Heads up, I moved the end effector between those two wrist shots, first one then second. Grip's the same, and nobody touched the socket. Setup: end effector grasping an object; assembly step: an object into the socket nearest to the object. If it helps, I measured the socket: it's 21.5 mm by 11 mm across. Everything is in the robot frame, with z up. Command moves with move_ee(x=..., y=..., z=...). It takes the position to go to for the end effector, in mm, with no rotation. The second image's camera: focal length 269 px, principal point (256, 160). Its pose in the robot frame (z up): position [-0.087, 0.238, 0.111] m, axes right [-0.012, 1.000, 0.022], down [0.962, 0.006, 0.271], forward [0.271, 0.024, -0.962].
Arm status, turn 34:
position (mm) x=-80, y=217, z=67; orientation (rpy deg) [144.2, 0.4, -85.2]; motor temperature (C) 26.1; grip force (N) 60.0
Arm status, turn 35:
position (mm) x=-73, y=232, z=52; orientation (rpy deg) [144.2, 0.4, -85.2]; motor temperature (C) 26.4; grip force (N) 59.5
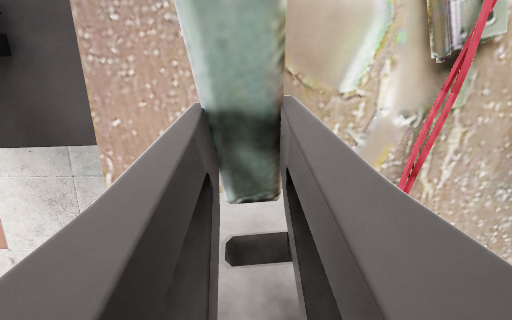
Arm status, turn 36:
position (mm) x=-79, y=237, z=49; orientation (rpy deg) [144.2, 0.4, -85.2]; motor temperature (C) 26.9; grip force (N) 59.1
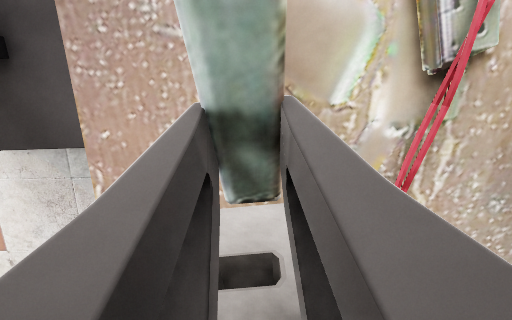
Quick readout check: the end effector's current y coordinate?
237 mm
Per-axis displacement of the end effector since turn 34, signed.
x=1, y=20, z=-18
